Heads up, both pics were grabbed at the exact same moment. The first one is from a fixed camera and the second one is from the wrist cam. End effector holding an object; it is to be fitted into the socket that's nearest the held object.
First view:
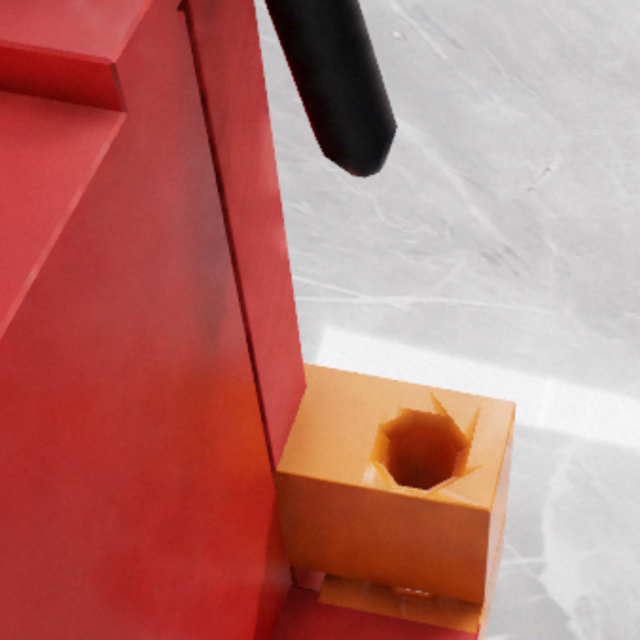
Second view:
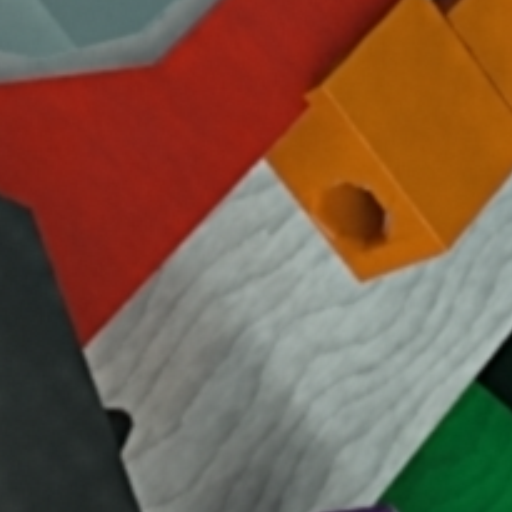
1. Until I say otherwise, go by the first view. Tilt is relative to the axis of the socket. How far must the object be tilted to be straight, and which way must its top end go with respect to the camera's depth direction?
7 degrees, top end toward the camera
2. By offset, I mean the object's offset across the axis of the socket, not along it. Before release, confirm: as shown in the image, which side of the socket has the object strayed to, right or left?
Left
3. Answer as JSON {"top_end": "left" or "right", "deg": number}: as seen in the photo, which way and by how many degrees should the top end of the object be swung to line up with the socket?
{"top_end": "right", "deg": 13}
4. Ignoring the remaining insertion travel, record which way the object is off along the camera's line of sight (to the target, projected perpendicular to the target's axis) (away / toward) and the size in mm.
Away, 1.0 mm
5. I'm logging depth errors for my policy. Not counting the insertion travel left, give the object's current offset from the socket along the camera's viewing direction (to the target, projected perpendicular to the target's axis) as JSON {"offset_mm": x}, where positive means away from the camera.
{"offset_mm": 1.0}
